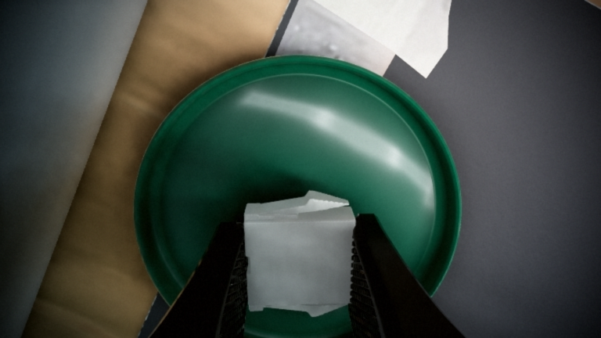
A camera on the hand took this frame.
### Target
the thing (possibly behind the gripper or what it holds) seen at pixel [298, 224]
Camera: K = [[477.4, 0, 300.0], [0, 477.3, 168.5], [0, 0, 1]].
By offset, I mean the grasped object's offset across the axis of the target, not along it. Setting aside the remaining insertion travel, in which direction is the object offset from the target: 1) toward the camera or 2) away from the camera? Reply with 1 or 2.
2
